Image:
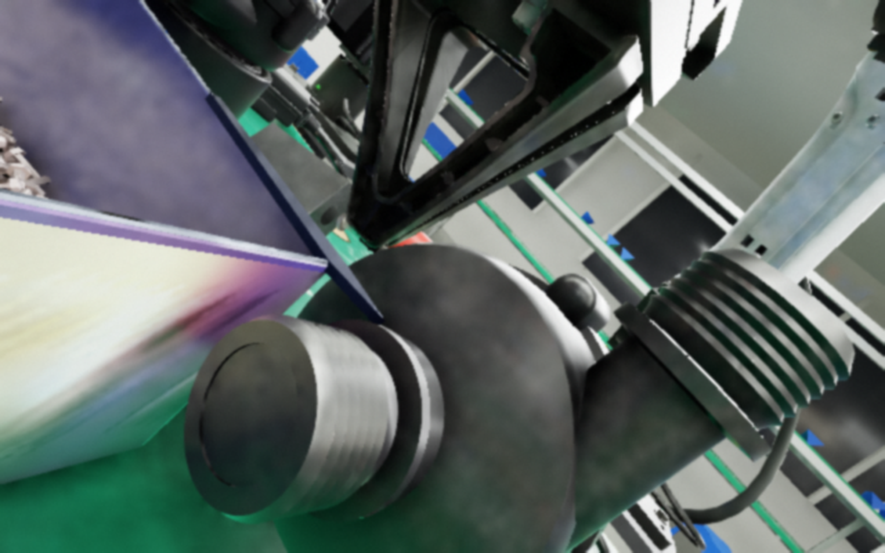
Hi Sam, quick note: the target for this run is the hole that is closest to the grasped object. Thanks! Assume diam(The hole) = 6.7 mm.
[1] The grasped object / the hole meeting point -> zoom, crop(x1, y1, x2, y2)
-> crop(260, 140, 400, 280)
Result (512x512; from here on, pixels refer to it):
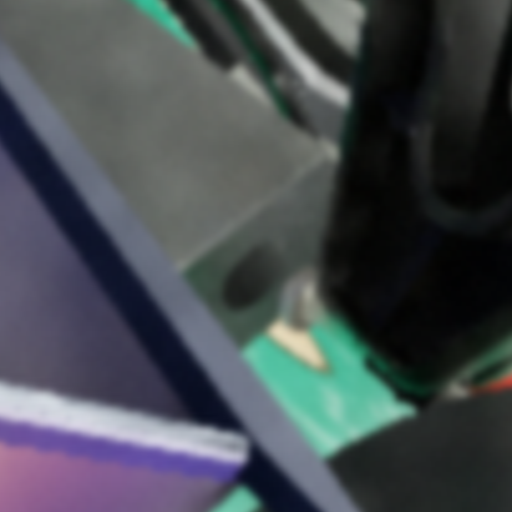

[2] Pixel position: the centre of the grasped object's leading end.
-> (293, 286)

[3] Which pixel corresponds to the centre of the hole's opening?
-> (254, 275)

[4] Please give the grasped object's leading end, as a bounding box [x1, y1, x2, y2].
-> [267, 254, 319, 318]

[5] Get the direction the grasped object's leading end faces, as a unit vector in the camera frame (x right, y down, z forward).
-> [-0.80, -0.57, 0.19]

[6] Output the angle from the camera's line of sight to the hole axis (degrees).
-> 61°

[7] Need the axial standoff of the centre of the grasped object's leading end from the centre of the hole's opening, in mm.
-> 3.8 mm

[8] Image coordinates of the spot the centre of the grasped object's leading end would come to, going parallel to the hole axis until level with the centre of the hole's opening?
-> (259, 259)
